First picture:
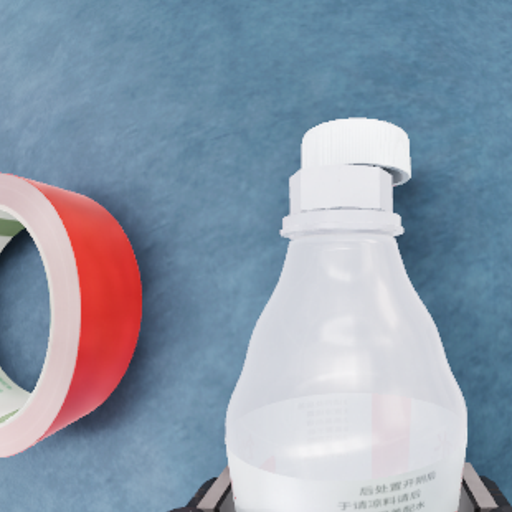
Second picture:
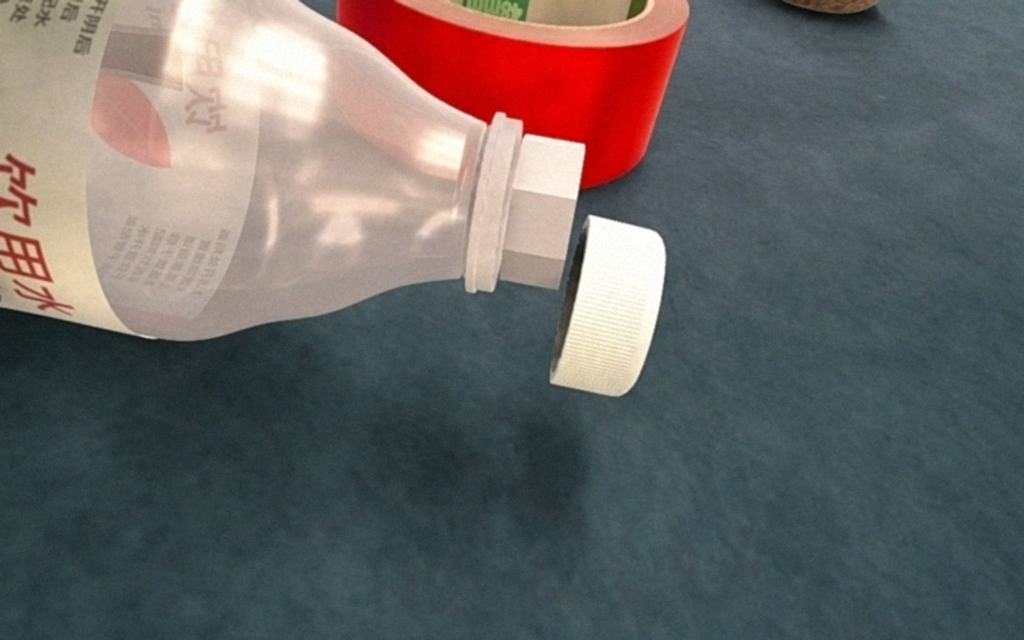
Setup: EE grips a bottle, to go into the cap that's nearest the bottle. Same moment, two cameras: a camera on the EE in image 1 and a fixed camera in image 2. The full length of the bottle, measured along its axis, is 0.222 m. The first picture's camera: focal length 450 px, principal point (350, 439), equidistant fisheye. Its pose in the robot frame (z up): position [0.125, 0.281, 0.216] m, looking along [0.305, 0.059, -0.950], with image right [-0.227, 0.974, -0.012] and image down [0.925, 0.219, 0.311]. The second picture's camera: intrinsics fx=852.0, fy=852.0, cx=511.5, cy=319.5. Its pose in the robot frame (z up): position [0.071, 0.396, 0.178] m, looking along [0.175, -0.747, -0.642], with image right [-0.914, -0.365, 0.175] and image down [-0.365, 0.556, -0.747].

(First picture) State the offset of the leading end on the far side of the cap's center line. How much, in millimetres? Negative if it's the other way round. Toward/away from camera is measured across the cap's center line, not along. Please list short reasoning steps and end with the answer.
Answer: The first picture: leading end at (340, 175), cap at (356, 178)
The second picture: leading end at (572, 216), cap at (569, 299)
Let g be the gap along the axis, d the offset away from the first picture's camera, and s the offset to the right in the first picture
s ≈ -4.3 mm
In the first picture it looks -0.9 mm out along the axis: 0.97 g + 0.26 d = -0.9
In the second picture it looks -14.4 mm across the axis (down is positive): 0.78 d + 0.62 s = -14.4
Solving: g = 3.1 mm, d = -15.0 mm
Final answer: -15.0

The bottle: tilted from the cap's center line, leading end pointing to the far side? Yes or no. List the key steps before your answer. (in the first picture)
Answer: If it were straight, the bottle would be seen about 75° from end-on
It's seen about 78° from end-on
Its back end leans 78 - 75 = 3° to the far side, so its leading end points to the near side
Final answer: no
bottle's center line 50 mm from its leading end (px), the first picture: (344, 358)
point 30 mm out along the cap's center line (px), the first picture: (357, 275)
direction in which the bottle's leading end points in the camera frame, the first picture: [-0.02, -0.93, -0.37]
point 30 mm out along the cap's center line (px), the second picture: (410, 264)
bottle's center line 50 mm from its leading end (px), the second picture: (296, 169)
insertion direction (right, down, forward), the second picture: [0.98, 0.22, 0.01]
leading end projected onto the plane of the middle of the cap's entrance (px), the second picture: (589, 220)
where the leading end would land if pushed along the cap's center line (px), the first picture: (340, 164)
